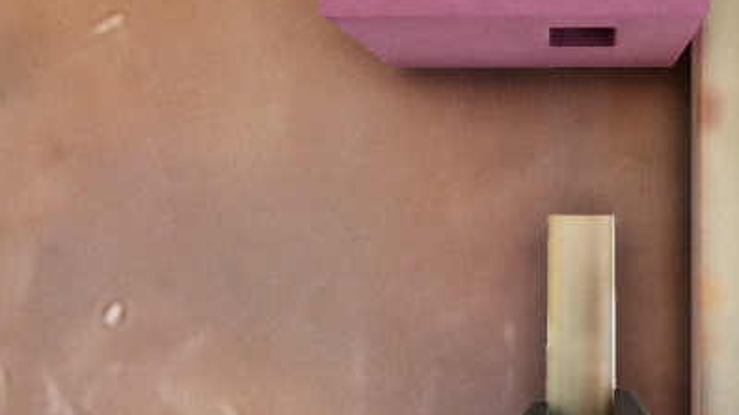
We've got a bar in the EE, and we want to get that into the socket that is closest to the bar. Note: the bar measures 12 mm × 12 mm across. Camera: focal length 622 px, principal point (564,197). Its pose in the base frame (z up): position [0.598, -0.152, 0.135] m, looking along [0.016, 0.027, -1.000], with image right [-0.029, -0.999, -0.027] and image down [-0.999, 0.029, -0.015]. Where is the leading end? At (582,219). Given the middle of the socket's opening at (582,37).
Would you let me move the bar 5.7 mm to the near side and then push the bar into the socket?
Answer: Not yet. Tilt the bar's back end 8° to the far side, pivoting on its leading end. Then make that move, and slide it straight in.
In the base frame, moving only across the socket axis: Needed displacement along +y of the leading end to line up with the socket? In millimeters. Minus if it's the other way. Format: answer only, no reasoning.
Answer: 0.2
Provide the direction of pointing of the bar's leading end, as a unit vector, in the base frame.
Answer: [0.99, -0.03, -0.13]
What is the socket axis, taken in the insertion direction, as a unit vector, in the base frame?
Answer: [1.00, -0.03, 0.00]
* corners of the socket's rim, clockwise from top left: (544,27), (620,27), (615,46), (548,46)
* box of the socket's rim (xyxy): [544, 27, 620, 46]
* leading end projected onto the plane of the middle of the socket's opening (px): (583,45)
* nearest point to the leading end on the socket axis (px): (581,219)
